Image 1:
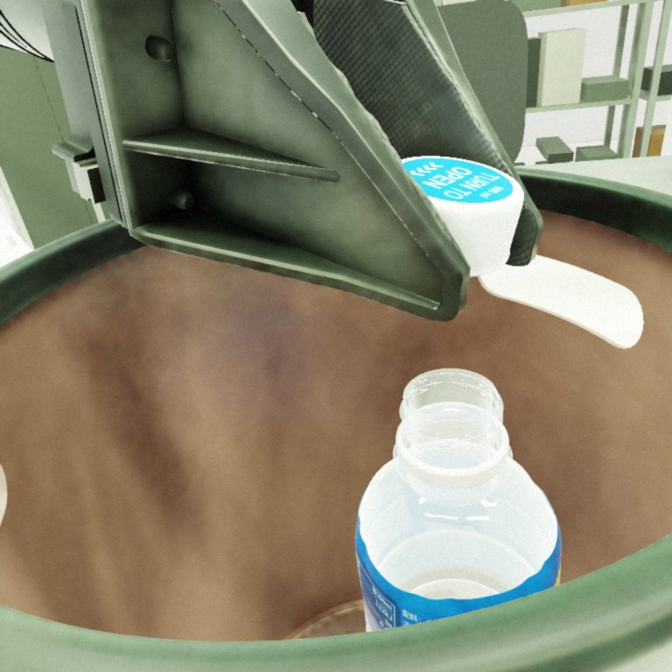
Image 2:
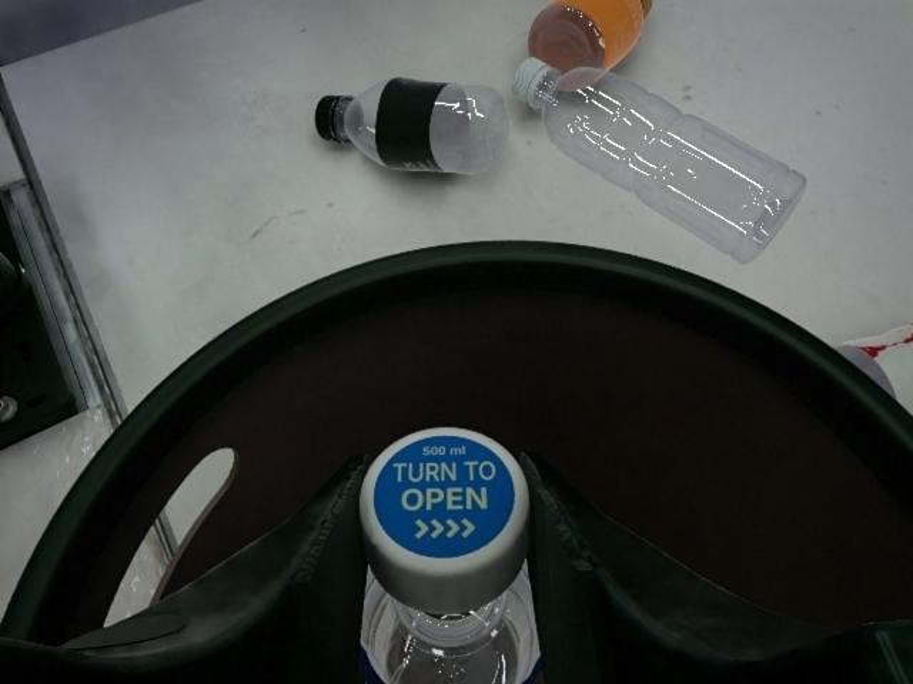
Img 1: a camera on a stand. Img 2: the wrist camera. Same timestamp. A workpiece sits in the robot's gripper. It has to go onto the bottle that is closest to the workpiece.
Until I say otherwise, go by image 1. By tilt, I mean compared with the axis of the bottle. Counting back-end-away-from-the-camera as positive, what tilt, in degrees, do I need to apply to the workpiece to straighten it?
6 degrees
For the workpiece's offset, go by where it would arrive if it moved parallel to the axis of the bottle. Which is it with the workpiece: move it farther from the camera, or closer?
Move it closer to the camera, 1.1 mm.
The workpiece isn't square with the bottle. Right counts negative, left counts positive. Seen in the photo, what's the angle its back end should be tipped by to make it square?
12°
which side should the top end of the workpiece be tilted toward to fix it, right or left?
left
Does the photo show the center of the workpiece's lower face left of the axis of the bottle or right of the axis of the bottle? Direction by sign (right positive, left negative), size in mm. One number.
-2.0
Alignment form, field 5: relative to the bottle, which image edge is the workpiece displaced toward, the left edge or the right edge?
Left edge
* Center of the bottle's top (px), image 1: (449, 392)
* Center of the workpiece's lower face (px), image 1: (439, 241)
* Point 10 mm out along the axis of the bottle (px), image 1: (449, 361)
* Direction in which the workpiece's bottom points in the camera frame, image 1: [-0.07, 0.79, 0.61]
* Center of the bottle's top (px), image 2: (449, 573)
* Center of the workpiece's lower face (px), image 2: (446, 535)
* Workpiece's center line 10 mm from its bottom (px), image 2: (444, 507)
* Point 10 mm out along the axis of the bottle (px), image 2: (448, 563)
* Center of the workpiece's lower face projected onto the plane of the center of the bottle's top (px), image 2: (449, 582)
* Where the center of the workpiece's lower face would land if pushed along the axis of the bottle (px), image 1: (442, 390)
